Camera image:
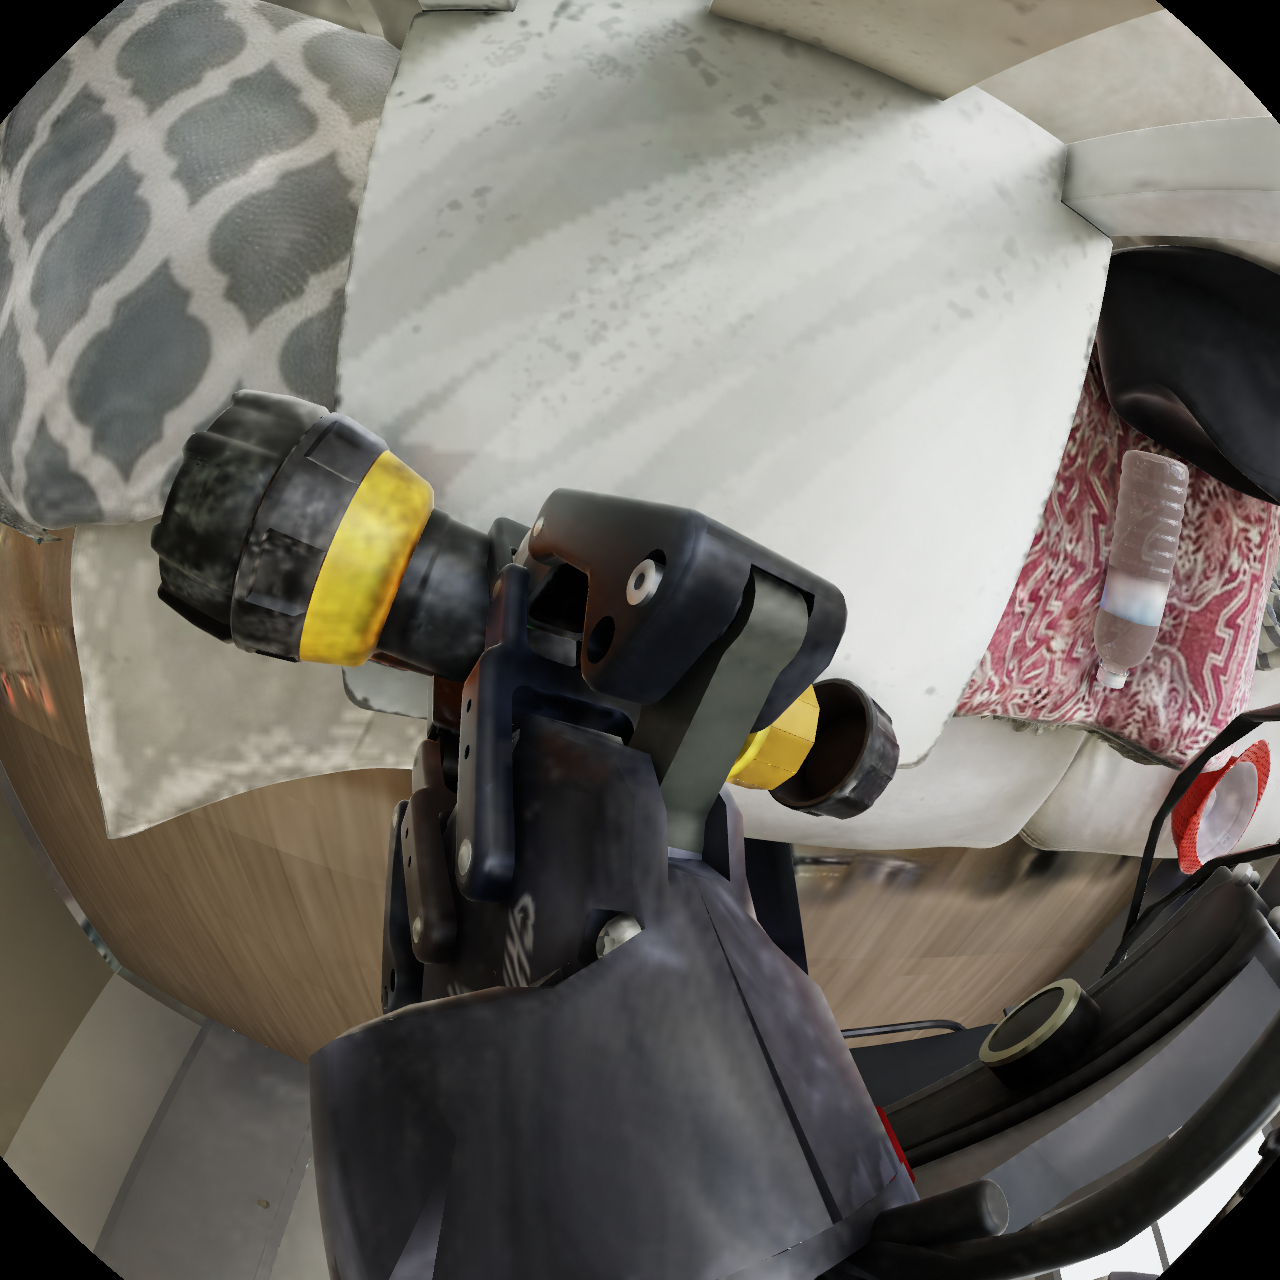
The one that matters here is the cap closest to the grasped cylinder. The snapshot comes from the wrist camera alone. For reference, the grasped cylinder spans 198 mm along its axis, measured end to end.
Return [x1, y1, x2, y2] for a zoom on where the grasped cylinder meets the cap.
[280, 240, 990, 950]
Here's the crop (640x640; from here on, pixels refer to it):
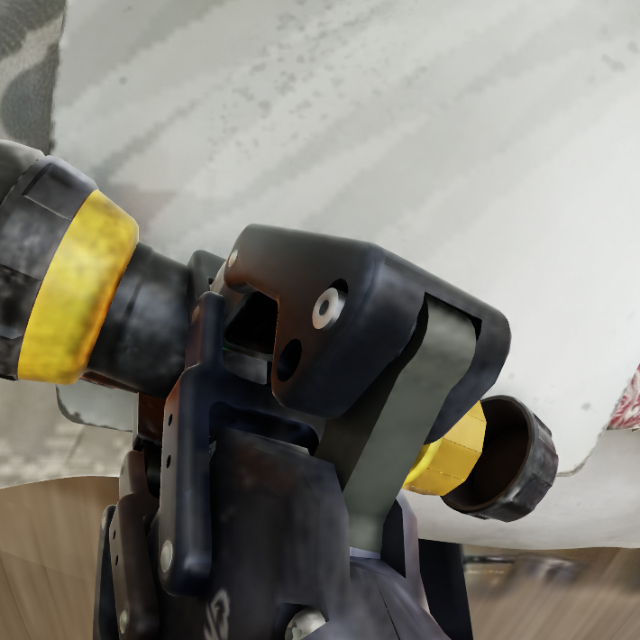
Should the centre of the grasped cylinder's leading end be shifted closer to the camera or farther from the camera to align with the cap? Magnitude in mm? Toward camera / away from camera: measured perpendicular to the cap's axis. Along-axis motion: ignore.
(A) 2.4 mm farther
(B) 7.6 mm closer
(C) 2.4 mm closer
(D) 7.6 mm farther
B
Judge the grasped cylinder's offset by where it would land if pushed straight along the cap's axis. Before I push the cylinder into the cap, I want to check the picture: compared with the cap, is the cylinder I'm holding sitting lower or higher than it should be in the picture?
lower
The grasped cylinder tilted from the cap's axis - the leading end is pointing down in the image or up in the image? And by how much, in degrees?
Up, 7°
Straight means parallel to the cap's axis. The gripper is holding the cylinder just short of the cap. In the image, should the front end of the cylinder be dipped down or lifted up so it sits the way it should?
down
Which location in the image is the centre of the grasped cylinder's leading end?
(443, 441)
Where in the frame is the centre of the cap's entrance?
(480, 451)
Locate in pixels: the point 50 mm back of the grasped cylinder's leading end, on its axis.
(342, 401)
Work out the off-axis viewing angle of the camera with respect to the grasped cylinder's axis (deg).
50°
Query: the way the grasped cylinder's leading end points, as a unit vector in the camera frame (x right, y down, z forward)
[0.84, 0.36, 0.41]
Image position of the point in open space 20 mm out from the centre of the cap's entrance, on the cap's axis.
(449, 431)
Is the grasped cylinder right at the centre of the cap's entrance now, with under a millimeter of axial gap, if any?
No
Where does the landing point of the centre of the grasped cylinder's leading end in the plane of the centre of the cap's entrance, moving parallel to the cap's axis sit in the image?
(464, 454)
